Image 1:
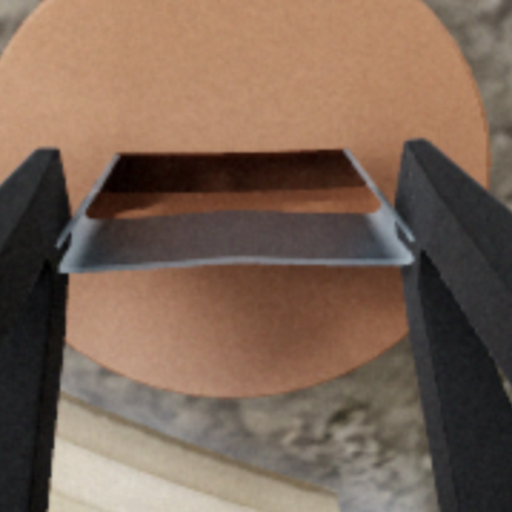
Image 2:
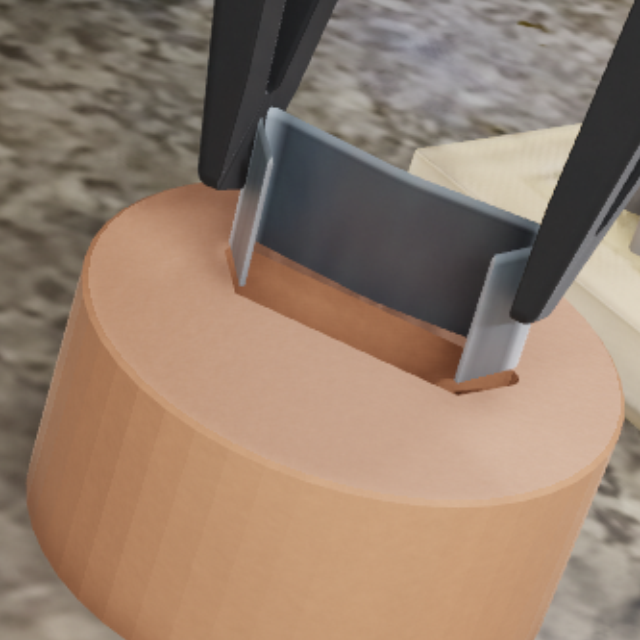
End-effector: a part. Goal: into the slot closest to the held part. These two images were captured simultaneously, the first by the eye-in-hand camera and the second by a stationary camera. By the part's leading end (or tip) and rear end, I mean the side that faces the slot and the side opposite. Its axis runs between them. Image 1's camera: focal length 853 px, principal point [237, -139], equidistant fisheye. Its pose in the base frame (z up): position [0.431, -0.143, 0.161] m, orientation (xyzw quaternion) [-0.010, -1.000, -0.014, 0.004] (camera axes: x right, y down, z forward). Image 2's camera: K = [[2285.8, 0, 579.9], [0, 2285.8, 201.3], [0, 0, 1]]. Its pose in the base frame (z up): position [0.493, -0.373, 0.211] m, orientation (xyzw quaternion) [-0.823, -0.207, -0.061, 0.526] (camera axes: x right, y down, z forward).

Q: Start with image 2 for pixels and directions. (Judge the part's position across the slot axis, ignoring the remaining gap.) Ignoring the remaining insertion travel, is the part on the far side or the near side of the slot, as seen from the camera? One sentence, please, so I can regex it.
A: It is on the near side.

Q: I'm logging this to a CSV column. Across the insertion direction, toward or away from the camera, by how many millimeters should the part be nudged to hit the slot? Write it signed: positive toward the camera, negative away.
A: -1.7

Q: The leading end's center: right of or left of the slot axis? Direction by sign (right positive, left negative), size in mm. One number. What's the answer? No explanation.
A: -0.4

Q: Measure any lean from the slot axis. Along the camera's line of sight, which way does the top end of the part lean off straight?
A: Toward the camera

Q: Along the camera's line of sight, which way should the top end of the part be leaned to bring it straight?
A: Away from the camera

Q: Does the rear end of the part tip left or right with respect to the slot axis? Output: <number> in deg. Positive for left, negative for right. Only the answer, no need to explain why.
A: +3

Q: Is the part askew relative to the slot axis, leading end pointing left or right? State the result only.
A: right
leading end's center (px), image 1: [232, 188]
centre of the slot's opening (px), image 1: [232, 190]
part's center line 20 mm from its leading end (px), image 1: [234, 226]
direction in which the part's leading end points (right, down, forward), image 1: [-0.02, 0.13, 0.99]
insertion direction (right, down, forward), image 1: [-0.01, -0.03, 1.00]
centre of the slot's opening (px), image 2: [361, 325]
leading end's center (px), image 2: [363, 313]
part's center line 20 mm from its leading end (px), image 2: [392, 206]
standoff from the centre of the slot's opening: 3.1 mm
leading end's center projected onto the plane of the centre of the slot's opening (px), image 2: [357, 330]
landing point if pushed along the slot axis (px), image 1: [232, 180]

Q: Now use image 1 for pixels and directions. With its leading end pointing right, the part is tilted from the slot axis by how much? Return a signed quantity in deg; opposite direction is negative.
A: 0

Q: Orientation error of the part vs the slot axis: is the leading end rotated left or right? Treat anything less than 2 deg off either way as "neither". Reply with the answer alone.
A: neither
